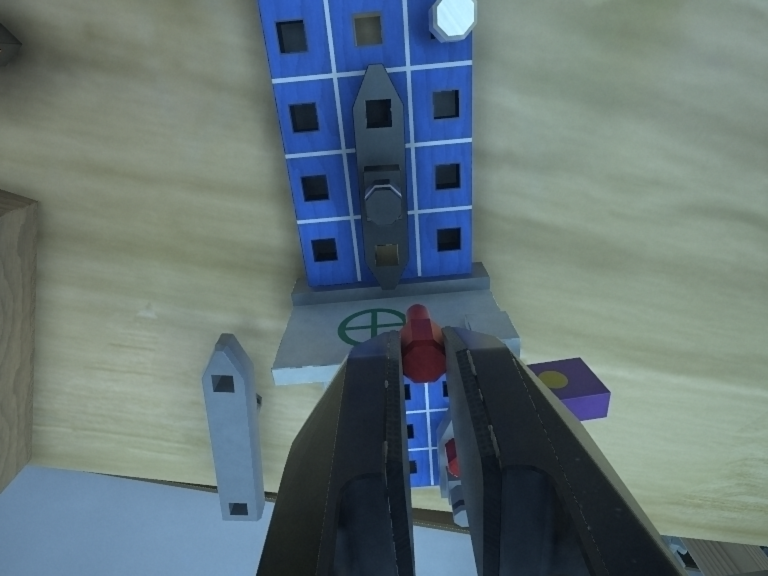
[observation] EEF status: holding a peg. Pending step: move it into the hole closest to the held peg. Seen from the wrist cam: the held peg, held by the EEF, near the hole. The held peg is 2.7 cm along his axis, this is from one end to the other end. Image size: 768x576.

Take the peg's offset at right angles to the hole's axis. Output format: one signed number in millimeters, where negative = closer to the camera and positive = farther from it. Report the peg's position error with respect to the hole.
4

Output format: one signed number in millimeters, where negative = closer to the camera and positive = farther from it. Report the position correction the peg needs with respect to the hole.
-4

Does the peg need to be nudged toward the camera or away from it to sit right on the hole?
Toward it

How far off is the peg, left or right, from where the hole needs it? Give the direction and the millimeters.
7 mm right

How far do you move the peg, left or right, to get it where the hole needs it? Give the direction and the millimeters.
7 mm left

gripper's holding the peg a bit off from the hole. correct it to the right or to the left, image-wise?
to the left

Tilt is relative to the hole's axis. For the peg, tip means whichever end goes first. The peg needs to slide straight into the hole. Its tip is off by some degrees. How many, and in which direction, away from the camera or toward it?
4 degrees, away from the camera.

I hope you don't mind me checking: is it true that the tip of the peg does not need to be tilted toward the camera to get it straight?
No

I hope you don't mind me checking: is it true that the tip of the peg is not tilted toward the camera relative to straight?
Yes
